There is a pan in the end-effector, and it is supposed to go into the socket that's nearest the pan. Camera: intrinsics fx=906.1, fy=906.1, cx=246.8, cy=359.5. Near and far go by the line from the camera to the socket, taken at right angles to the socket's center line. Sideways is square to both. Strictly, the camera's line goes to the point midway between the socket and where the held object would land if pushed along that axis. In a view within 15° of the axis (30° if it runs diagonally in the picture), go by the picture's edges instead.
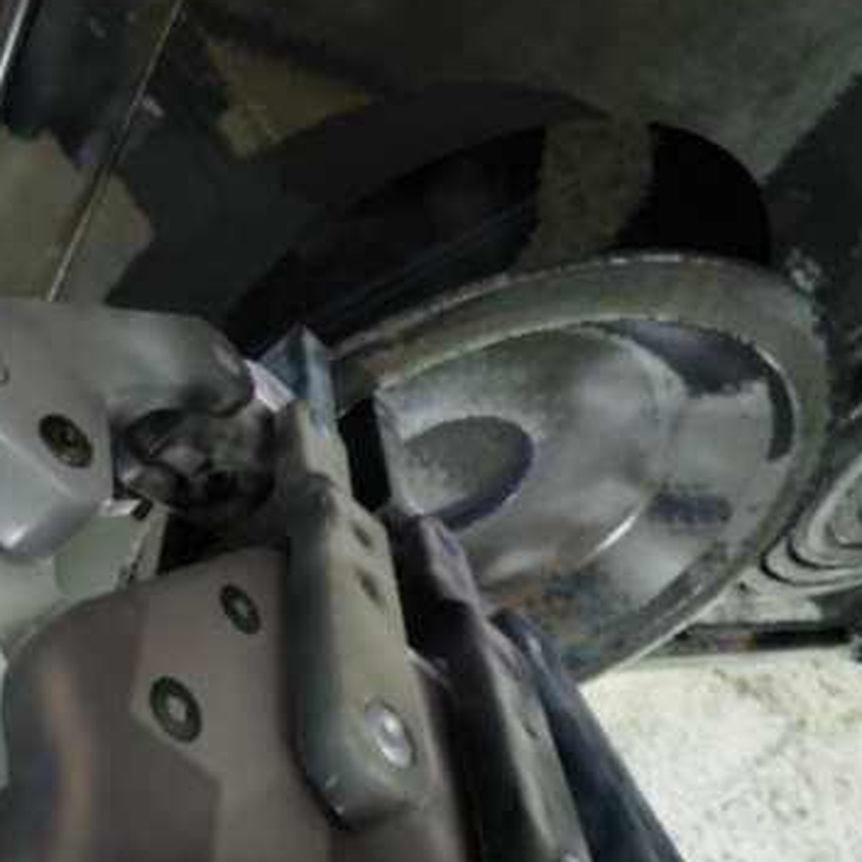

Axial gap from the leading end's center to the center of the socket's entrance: 7.5 mm
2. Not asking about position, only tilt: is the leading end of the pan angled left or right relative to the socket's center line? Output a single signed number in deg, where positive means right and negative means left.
1
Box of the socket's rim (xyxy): [164, 118, 767, 582]
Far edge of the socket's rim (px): [535, 522]
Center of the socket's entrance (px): [472, 401]
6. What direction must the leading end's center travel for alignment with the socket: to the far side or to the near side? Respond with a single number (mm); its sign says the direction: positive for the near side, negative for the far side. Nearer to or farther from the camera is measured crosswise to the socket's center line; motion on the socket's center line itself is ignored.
10.7
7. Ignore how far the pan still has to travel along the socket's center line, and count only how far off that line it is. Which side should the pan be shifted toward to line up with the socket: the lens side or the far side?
the lens side
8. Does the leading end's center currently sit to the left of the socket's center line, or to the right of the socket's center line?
Left
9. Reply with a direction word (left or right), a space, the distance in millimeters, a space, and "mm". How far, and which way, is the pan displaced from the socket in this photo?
left 17.0 mm
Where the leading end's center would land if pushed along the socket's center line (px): [428, 449]
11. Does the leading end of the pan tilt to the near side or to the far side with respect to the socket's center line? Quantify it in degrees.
5 deg to the far side
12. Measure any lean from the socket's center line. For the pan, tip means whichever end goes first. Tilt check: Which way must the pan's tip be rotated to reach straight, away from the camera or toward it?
The tip must be rotated 5° toward the camera.
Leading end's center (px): [439, 469]
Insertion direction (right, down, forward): [-0.29, -0.70, 0.66]
